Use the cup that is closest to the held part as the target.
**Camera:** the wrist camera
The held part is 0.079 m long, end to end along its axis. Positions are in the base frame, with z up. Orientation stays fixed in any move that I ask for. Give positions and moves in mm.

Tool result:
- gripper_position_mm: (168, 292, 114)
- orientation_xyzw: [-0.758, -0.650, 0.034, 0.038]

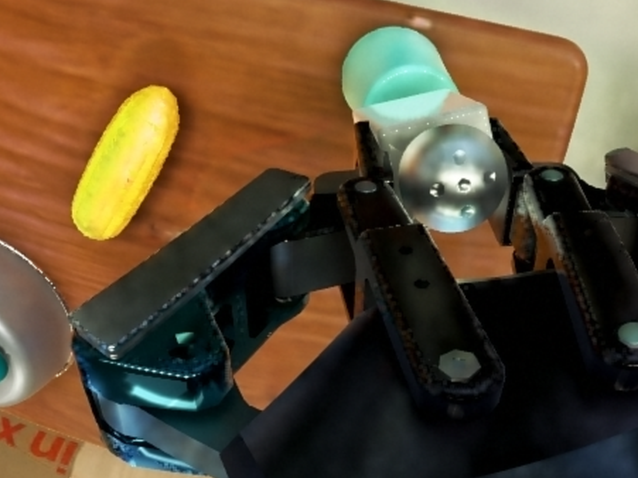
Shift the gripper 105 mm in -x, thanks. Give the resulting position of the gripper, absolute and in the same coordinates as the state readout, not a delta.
(63, 292, 114)

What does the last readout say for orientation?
[-0.758, -0.650, 0.034, 0.038]
